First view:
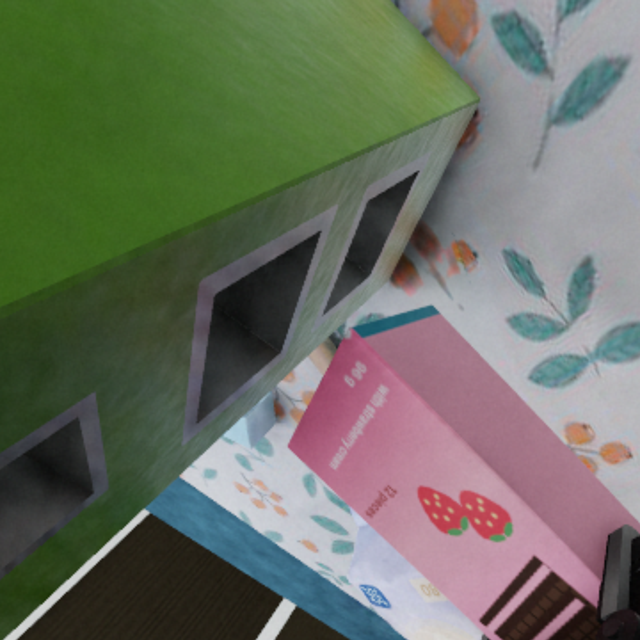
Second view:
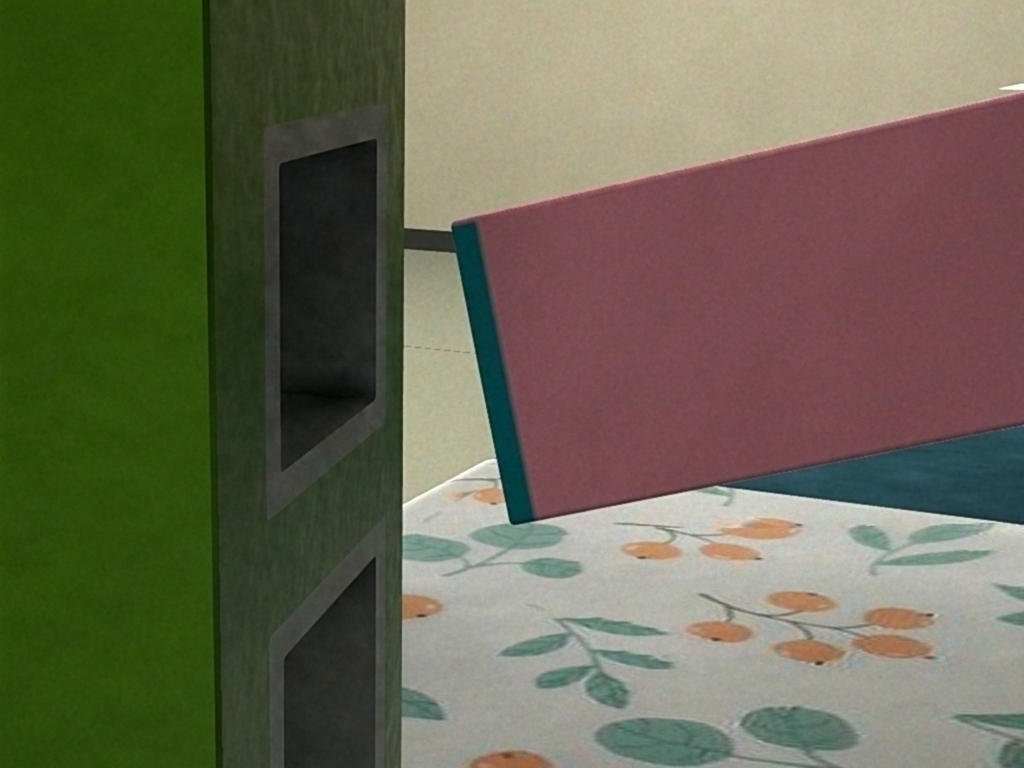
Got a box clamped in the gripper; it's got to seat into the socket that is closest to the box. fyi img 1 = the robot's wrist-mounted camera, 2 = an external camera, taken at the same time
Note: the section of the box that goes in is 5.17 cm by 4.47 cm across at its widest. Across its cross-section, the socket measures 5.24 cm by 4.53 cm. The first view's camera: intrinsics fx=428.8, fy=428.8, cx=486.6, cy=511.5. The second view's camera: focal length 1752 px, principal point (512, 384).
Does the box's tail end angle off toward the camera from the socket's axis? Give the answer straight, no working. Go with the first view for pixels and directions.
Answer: Yes

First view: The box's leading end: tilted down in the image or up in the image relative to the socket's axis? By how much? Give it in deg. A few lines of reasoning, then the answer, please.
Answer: Leading end at (358, 373)
50 mm back along its center line: (466, 482)
If it were straight, that would be at (477, 463)
The difference has a component of 22.1 px down in the image
At about 2.85 px/mm, that's 22.1 / 2.85 = 7.8 mm
Its tail end leans asin(7.8 / 50) = 9° that way, so its leading end points up in the image
Final answer: Up, 9°

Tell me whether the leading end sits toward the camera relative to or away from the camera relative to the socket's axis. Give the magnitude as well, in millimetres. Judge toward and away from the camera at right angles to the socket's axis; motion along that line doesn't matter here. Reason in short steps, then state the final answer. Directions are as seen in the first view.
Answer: The first view: leading end at (358, 373), socket at (256, 331)
The second view: leading end at (509, 366), socket at (332, 293)
Let g be the gap along the axis, d the offset away from the first view's camera, and s the offset downward in the first view
s ≈ -8.1 mm
In the first view it looks 29.2 mm out along the axis: 0.96 g + 0.29 d + 0.01 s = 29.2
In the second view it looks 10.1 mm across the axis (down is positive): 0.8 d - 0.59 s = 10.1
Solving: g = 28.5 mm, d = 6.7 mm
Final answer: Away, 6.7 mm

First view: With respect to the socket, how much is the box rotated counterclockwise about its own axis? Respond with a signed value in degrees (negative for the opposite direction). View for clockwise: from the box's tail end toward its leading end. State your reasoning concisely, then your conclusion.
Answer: Across its leading end, its midline runs from (329, 423) to (395, 311)
Matched to the socket, that would run from (336, 419) to (387, 314)
So it's rolled about 8° clockwise
Final answer: -8
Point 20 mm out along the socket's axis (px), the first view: (317, 375)
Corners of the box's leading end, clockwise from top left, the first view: (346, 323), (432, 302), (365, 404), (282, 446)
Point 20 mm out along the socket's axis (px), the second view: (456, 299)
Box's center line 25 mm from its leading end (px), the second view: (665, 333)
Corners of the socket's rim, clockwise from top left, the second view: (278, 161), (376, 138), (376, 399), (280, 473)
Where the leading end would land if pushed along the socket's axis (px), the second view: (334, 356)
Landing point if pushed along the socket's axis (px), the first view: (277, 313)

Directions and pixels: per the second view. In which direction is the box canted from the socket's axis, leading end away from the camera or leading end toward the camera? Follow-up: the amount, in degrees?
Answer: 0°

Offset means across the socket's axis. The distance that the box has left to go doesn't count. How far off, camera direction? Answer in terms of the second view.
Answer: 2.8 mm too far from the camera.

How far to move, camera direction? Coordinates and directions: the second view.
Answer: 2.8 mm toward the camera.

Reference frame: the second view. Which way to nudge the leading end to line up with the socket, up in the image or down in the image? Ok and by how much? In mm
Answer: Up, 10.0 mm

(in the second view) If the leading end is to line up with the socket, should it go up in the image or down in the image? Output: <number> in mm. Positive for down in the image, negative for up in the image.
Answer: -10.0

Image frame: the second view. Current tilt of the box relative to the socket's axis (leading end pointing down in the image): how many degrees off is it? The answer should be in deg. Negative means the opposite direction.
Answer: 15
